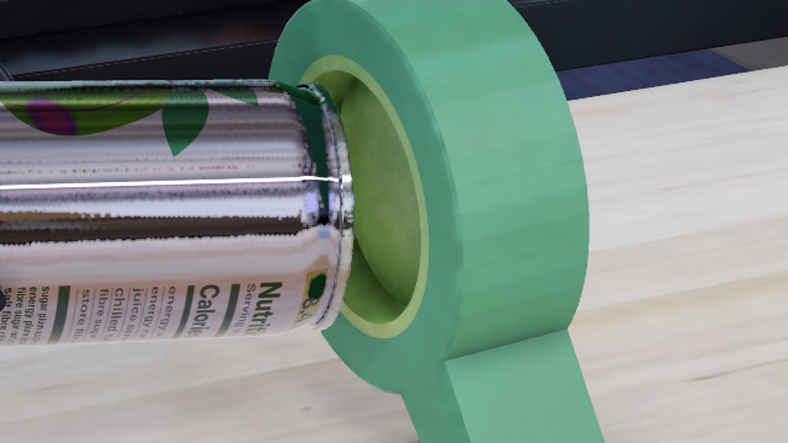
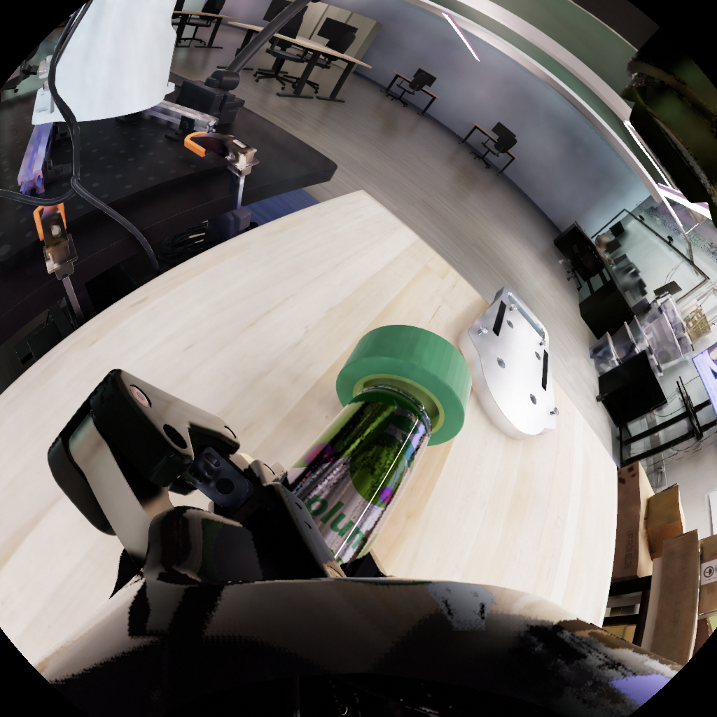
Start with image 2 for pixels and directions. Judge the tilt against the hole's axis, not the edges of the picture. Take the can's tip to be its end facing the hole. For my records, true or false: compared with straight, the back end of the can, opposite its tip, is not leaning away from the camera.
True
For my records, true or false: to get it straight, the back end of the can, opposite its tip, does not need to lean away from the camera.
False
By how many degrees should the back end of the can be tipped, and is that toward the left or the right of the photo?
8°, toward the right.
